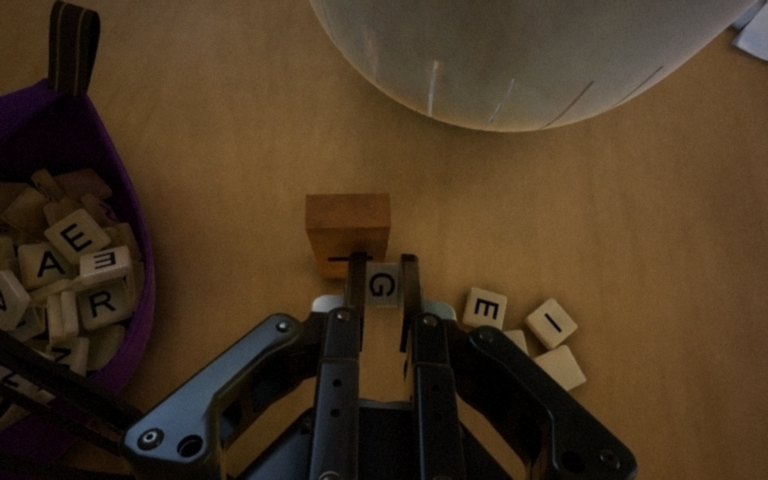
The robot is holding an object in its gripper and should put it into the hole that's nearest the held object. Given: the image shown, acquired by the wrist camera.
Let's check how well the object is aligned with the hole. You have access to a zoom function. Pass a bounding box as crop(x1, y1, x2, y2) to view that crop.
crop(300, 200, 460, 360)
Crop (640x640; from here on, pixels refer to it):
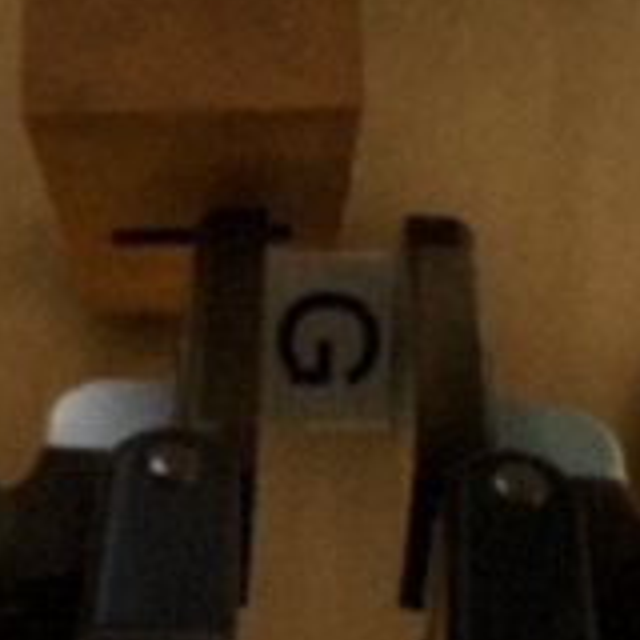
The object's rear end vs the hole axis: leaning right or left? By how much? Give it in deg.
3.7 degrees left
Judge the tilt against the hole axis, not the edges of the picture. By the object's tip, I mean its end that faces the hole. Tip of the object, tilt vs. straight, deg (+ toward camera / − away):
14.9°
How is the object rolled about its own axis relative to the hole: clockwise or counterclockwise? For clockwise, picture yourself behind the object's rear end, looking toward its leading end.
Clockwise
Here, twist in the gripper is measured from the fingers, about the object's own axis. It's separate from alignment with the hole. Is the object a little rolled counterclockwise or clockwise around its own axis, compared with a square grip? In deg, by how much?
9.1 degrees clockwise
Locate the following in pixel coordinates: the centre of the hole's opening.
(201, 235)
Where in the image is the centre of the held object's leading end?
(327, 252)
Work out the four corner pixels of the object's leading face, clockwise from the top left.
(239, 249), (245, 248), (415, 254), (404, 256)
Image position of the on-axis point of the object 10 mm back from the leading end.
(324, 342)
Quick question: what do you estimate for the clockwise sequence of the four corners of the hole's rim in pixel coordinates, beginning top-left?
(106, 229), (293, 224), (292, 241), (111, 246)
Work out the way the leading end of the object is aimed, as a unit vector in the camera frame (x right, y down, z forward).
[0.03, -0.99, 0.10]
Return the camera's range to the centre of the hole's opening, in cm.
19.7 cm
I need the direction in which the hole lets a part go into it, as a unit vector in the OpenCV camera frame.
[-0.04, -0.94, 0.35]
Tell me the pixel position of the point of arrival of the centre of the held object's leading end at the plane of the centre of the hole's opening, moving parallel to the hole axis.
(326, 226)
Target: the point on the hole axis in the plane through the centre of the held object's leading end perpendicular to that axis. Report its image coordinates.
(201, 261)
